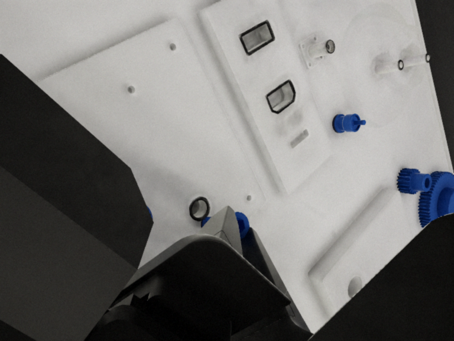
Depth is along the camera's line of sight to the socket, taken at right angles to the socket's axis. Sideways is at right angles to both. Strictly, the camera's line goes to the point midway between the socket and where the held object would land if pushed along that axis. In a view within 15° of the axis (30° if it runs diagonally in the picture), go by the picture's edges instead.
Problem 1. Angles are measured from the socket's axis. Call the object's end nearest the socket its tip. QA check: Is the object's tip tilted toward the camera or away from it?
The tip is tilted 4° away from the camera.
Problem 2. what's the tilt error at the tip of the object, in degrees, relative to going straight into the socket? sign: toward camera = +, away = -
-4°
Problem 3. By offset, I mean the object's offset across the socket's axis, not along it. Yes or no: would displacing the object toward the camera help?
Yes
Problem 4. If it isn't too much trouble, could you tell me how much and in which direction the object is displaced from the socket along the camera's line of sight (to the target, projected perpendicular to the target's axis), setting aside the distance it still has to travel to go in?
5 mm away from the camera
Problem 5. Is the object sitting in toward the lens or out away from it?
out
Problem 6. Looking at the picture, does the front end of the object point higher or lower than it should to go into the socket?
lower
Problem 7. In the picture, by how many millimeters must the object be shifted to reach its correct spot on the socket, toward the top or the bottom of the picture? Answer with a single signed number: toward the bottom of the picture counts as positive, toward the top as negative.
-6 mm
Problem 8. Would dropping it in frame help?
No
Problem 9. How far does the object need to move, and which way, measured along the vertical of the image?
6 mm toward the top
